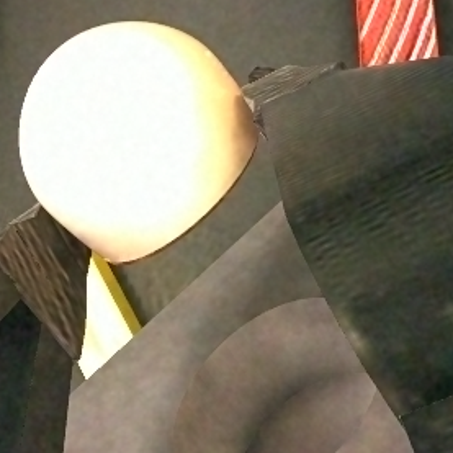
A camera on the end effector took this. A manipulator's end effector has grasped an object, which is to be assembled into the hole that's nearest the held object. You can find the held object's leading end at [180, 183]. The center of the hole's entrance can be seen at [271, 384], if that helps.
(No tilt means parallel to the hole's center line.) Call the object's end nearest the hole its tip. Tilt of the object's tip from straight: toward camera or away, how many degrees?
Away, 4°
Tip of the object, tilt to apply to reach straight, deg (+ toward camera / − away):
4°
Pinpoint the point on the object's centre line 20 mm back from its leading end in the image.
[105, 101]
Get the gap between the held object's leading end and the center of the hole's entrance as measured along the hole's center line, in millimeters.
36 mm
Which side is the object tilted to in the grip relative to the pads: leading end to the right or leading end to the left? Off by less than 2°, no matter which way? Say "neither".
Right
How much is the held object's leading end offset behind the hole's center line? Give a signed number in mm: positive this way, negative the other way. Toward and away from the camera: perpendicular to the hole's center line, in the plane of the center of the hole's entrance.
6
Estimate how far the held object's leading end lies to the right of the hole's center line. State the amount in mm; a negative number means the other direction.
7
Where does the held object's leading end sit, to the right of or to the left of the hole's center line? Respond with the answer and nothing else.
Right
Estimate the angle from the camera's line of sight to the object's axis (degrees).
69°
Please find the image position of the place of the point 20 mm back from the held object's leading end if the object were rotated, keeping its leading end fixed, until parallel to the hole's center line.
[117, 90]
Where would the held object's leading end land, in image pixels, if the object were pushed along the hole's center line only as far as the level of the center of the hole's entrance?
[288, 342]
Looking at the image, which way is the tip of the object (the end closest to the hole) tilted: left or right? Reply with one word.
right
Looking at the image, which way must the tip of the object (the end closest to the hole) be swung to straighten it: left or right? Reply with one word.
left
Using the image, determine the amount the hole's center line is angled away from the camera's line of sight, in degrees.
55°
